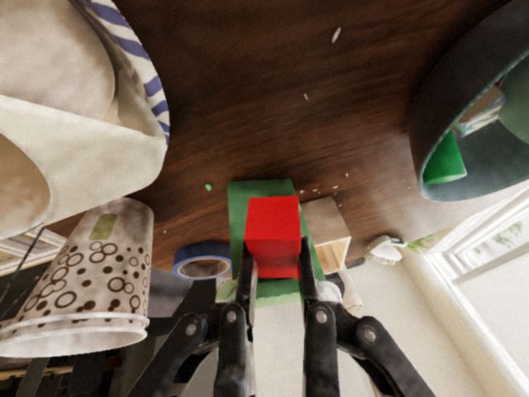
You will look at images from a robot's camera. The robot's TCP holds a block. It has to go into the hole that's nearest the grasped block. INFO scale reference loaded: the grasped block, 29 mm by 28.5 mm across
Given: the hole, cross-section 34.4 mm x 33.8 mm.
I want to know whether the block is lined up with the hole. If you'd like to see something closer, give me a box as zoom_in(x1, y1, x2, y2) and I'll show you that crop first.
zoom_in(220, 180, 360, 320)
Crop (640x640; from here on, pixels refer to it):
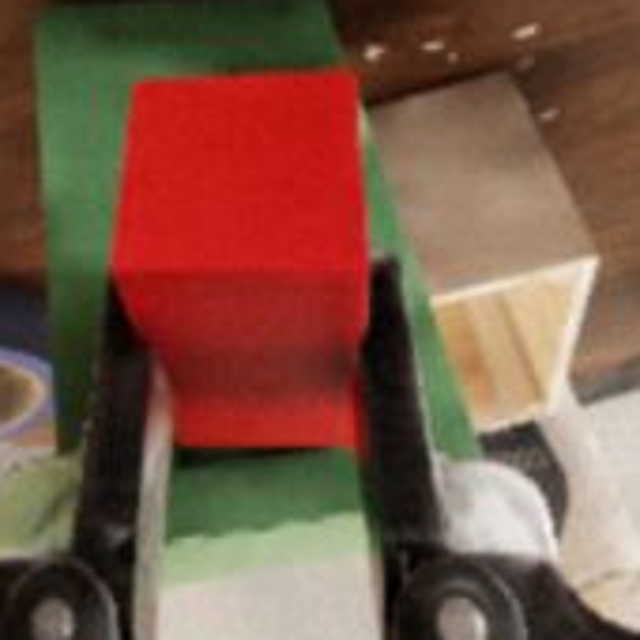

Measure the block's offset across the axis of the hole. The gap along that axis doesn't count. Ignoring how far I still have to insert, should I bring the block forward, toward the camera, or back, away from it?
I should bring it back.

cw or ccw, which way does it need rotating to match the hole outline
ccw

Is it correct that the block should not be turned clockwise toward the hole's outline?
Yes

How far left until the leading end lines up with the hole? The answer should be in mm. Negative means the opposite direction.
+2

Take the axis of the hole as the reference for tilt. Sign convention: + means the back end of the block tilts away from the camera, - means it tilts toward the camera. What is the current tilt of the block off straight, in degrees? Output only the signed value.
-4

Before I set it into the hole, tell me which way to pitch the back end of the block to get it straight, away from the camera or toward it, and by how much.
Away from the camera by 4°

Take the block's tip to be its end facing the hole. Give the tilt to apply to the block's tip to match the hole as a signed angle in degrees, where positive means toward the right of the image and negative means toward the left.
-10°

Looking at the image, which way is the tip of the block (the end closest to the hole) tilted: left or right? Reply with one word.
right

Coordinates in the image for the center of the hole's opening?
(257, 360)

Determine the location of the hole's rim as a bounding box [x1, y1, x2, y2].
[151, 267, 373, 470]

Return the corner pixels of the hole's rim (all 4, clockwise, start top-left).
(151, 286), (325, 267), (373, 441), (176, 470)

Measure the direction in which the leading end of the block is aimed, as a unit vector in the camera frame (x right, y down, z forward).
[0.11, 0.64, 0.76]

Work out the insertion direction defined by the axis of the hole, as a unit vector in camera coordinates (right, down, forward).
[-0.08, 0.65, 0.76]

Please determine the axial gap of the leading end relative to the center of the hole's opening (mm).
9 mm

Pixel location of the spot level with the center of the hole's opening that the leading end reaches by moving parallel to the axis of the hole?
(261, 383)

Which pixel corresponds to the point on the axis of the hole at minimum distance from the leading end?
(263, 337)

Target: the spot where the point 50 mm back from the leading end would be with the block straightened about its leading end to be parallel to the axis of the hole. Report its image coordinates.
(320, 199)
